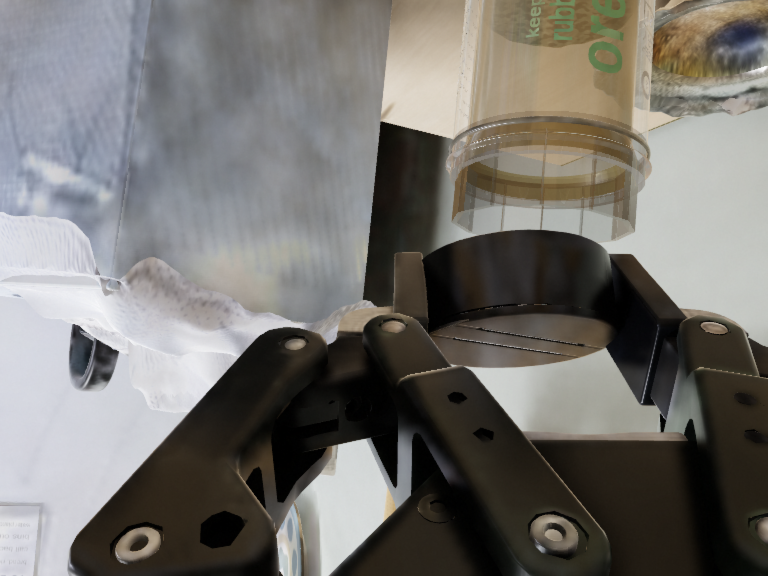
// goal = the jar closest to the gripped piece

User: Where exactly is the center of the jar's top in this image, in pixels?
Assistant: (540, 227)
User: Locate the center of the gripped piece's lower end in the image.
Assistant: (509, 271)
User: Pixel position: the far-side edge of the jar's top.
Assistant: (536, 245)
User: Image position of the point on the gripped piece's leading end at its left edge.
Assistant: (413, 278)
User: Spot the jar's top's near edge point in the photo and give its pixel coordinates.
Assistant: (544, 203)
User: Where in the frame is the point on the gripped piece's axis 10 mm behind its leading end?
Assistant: (512, 307)
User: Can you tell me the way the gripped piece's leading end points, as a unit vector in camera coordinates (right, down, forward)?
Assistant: [-0.01, -0.93, 0.36]
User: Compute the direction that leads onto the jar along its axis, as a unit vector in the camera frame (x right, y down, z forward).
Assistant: [0.11, -0.99, 0.12]
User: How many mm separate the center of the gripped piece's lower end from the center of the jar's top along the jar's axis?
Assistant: 10.1 mm
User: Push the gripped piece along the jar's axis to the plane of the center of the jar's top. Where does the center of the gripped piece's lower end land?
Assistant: (512, 233)
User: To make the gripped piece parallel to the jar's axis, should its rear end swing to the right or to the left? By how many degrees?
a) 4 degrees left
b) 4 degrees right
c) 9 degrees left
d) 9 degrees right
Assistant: c
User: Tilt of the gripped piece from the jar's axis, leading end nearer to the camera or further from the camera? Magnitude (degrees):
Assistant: 13 degrees further
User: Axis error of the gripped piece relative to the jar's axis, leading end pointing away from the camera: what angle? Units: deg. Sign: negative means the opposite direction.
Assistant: 13
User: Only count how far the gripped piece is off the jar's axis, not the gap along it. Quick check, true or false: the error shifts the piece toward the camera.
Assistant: False
